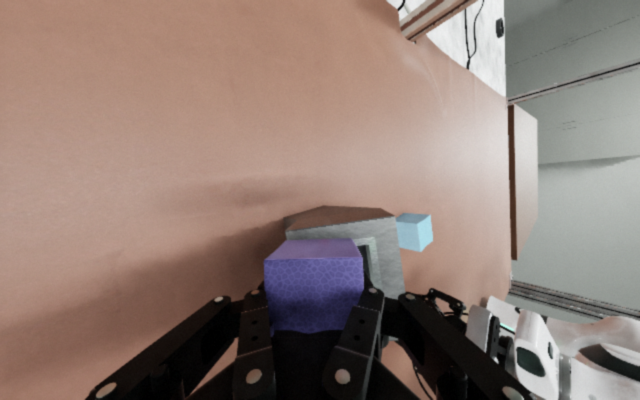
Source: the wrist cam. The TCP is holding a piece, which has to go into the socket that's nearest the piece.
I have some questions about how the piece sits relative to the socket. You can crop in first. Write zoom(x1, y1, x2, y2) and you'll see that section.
zoom(230, 200, 430, 400)
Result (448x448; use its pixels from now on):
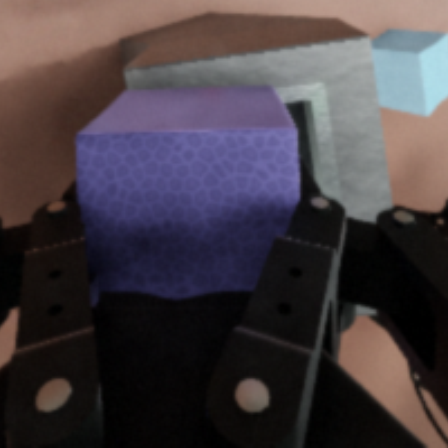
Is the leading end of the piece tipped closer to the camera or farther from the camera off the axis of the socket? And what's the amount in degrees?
farther, 5.3°
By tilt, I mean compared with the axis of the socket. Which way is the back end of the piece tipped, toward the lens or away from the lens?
Toward the lens
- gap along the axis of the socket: 4 mm
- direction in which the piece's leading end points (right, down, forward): [0.05, 0.02, 1.00]
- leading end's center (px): [200, 163]
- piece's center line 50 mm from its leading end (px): [192, 226]
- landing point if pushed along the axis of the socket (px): [202, 158]
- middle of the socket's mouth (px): [245, 184]
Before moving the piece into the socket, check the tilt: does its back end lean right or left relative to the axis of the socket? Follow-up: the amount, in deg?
right, 2.2°
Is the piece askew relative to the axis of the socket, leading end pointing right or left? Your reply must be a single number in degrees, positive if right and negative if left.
-2.2
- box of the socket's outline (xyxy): [158, 99, 333, 264]
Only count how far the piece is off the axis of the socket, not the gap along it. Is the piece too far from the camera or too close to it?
Too close to the camera, by 8 mm.
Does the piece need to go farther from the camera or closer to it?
Farther from the camera, by 8 mm.
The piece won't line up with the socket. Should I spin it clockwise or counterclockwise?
Spin it 6.2° counterclockwise.
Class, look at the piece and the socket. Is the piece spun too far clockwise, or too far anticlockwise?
clockwise
